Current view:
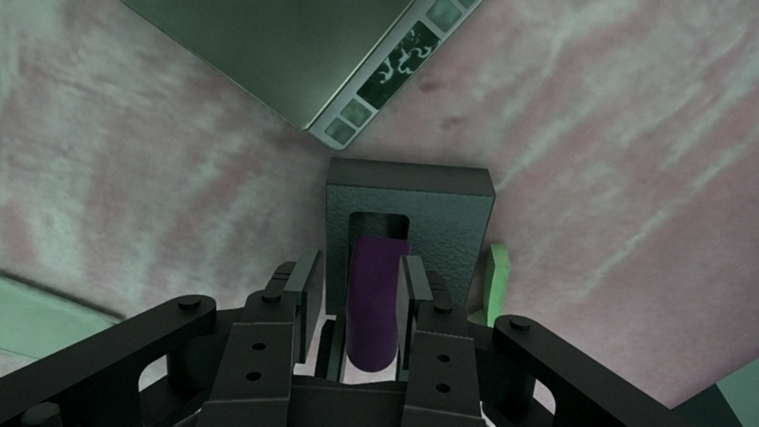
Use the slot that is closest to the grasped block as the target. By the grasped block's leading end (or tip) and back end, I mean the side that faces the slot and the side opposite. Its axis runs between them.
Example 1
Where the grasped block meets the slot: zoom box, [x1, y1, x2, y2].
[280, 130, 500, 350]
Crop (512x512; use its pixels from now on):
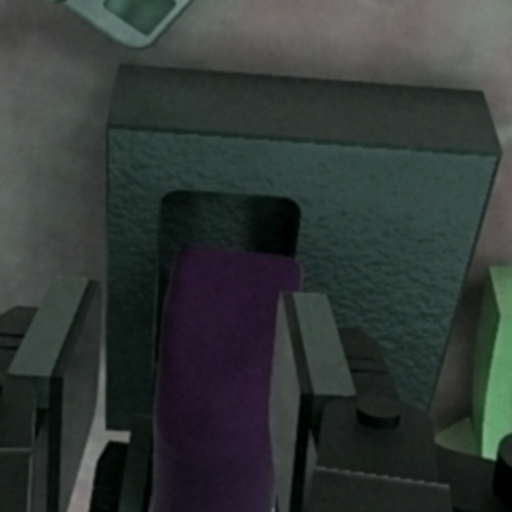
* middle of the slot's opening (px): (220, 307)
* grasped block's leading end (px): (232, 348)
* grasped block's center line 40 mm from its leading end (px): (210, 501)
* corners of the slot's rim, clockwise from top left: (159, 187), (303, 198), (272, 409), (150, 401)
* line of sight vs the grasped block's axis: 50°
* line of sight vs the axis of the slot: 43°
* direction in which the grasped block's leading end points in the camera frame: [0.11, -0.66, 0.74]

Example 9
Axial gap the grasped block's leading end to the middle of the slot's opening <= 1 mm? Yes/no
no
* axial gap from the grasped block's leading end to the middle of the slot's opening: 8.1 mm
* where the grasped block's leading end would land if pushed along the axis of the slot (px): (233, 323)
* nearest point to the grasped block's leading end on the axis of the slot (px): (219, 332)
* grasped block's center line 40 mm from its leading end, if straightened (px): (228, 493)

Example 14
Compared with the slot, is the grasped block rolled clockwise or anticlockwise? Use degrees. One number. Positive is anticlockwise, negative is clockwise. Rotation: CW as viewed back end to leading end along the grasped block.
1

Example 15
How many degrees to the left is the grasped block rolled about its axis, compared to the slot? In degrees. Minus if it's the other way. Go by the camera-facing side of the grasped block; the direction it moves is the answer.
1

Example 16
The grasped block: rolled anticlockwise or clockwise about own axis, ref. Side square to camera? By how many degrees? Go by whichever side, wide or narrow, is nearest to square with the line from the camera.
anticlockwise, 3°

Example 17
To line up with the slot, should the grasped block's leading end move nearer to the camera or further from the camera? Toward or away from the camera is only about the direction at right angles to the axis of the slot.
nearer

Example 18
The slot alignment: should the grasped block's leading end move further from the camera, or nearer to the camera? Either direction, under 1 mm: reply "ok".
nearer

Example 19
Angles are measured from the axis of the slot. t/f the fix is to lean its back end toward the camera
true

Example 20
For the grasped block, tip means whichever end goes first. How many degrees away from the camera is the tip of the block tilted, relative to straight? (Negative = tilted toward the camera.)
-4°

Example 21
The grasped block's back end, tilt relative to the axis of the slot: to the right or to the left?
left

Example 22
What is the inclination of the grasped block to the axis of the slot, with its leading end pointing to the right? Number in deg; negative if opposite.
5
